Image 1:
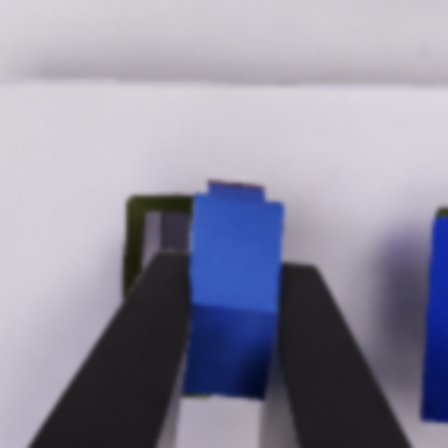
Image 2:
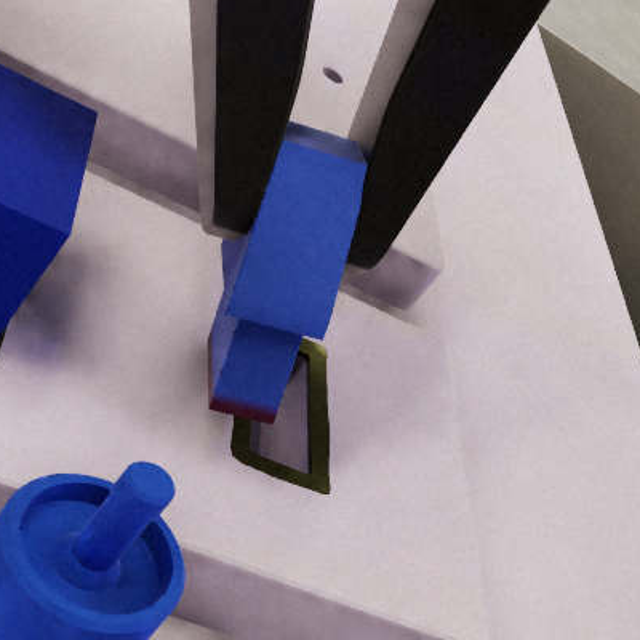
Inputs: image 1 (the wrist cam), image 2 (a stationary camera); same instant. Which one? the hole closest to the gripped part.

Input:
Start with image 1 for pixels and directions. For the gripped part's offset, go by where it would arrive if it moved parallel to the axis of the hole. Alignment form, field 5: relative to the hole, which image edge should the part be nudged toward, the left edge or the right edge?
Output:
Left edge

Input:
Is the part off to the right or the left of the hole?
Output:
It's off to the right.

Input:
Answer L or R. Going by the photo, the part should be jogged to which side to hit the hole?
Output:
L

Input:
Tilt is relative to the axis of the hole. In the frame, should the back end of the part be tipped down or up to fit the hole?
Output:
up

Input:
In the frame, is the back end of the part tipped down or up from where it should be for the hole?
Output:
down

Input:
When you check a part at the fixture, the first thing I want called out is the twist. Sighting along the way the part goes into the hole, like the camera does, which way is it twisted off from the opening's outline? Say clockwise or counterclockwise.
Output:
clockwise

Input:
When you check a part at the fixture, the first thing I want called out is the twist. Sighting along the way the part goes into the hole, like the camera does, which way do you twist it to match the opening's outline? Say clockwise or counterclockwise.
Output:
counterclockwise

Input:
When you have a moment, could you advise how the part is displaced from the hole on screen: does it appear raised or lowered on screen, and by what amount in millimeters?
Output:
Raised, 4.6 mm

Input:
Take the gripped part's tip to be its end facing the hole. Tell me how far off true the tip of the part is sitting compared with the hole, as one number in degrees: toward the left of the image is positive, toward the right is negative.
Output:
11.3°
